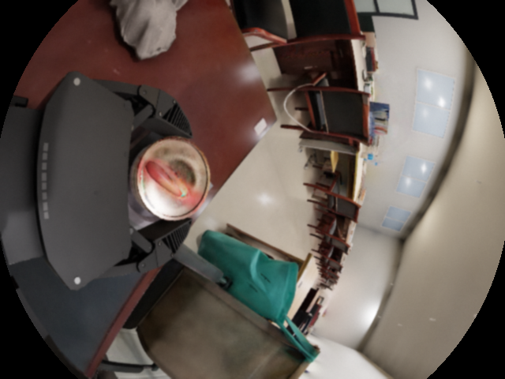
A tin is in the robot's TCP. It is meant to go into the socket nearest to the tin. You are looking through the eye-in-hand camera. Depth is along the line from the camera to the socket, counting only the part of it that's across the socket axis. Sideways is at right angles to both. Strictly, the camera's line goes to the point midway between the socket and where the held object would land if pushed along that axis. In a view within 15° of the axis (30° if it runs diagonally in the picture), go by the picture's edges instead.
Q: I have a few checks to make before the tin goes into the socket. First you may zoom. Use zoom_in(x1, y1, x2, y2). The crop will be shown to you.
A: zoom_in(50, 70, 240, 260)
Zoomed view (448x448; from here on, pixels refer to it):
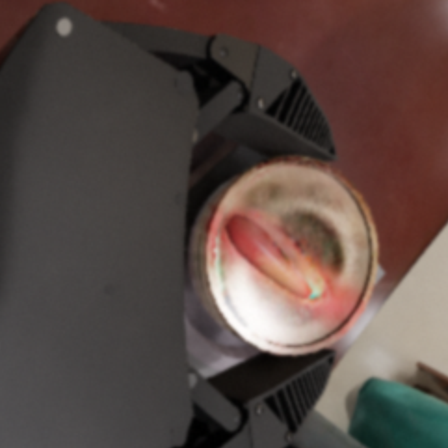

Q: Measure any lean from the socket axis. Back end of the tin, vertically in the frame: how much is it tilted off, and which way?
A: 10°, up

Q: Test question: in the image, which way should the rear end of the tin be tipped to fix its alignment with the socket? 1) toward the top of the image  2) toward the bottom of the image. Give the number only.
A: 2
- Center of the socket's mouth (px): (258,282)

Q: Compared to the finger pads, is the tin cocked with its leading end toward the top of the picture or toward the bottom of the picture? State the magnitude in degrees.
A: 0°
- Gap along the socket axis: 8.9 mm
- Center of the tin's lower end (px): (268,255)
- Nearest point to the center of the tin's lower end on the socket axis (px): (265,287)
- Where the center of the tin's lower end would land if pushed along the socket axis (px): (262,251)
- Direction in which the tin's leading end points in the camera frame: [-0.79, -0.05, 0.62]
